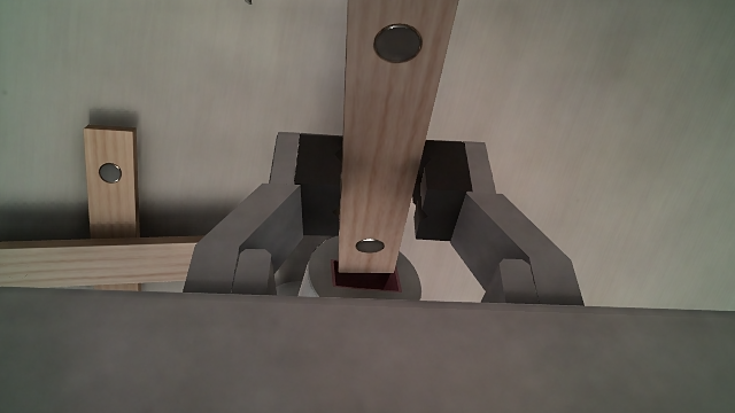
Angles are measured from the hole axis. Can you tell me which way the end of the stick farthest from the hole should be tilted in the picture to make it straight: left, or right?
Right

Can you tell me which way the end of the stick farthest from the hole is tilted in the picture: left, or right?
Left

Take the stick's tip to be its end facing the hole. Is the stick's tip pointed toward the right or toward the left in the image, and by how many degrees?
Toward the right, 7°

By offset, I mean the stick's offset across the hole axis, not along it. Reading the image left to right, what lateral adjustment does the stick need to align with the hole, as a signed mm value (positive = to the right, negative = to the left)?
+2 mm

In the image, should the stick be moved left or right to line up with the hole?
Right

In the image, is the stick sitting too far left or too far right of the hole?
Left

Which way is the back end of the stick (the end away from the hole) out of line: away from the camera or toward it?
Toward it

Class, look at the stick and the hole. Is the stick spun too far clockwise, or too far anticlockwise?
clockwise
